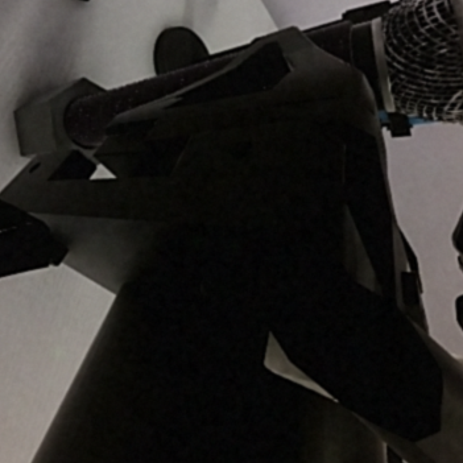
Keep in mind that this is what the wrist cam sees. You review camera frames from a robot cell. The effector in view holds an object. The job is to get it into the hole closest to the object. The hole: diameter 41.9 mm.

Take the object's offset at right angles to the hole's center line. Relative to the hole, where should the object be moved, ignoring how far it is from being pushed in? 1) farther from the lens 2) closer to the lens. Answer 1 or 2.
1

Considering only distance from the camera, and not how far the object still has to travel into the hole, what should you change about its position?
Move it farther from the camera

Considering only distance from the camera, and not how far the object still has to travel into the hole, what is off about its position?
It is too close to the camera
